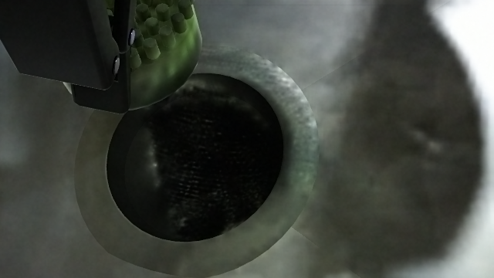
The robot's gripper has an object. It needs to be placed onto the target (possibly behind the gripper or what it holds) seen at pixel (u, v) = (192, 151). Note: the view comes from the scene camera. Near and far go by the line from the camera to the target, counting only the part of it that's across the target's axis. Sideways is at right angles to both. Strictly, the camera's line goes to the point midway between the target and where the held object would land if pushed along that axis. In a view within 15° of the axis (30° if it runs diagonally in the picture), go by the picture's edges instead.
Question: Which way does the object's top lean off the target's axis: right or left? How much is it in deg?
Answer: right, 8°
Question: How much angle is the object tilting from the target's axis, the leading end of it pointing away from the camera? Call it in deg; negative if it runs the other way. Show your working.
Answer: Leading end at (134, 59)
30 mm back along its center line: (112, 7)
If it were straight, that would be at (106, 17)
The difference has a component of 7.2 px away from the camera
At about 1.92 px/mm, that's 7.2 / 1.92 = 3.8 mm
Its top leans asin(3.8 / 30) = 7° that way, so its leading end points toward the camera
Answer: -7
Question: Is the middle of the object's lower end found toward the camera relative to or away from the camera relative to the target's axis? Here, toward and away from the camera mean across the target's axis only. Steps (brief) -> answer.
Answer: Leading end at (134, 59), target at (192, 151)
Gap along the axis ≈ 30.7 mm
Pushed straight on, it lands at (157, 93)
Its miss has a component of 67.6 px away from the camera
Scale that way ≈ 1.8 px/mm
Offset = 67.6 / 1.8 = 37.6 mm
Answer: away
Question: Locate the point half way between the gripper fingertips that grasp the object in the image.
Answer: (124, 54)
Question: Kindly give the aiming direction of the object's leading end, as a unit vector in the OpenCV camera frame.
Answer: [0.12, 0.57, 0.81]
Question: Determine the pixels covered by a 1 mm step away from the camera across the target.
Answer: 1.9
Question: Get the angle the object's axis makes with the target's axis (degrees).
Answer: 11°
